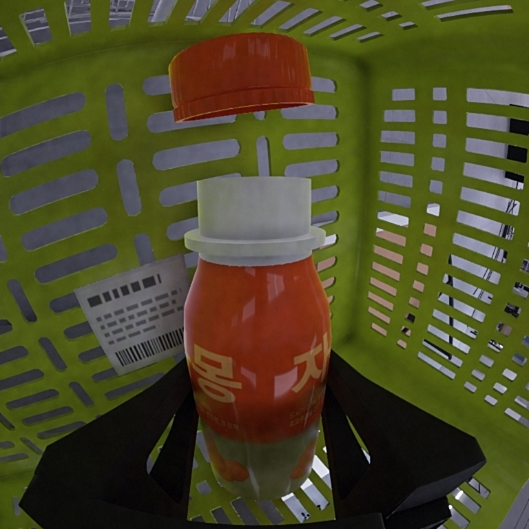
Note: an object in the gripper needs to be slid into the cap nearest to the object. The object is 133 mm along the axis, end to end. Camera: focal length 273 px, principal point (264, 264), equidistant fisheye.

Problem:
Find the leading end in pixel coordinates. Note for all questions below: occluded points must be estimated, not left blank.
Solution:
(253, 179)
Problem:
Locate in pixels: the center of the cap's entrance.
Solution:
(244, 110)
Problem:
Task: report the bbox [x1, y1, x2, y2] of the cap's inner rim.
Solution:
[181, 103, 307, 121]
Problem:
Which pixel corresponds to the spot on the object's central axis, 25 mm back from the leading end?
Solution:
(255, 260)
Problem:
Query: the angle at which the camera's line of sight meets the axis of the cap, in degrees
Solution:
87
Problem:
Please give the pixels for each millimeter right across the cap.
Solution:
3.5
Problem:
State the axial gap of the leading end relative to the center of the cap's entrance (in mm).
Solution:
21.0
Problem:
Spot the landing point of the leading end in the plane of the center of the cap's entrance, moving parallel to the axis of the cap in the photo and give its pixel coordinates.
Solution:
(244, 110)
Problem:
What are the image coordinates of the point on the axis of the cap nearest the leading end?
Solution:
(253, 179)
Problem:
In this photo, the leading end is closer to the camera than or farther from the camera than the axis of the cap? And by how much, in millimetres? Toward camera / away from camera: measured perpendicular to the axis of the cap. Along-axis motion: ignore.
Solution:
Can't tell exactly from this view: somewhere between 13.0 mm closer and 11.0 mm farther. A closer look or another angle would help.
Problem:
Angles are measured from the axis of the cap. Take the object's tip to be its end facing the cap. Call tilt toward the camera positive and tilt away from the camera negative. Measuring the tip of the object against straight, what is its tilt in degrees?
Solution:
-14°
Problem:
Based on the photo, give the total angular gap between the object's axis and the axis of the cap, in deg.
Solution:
16
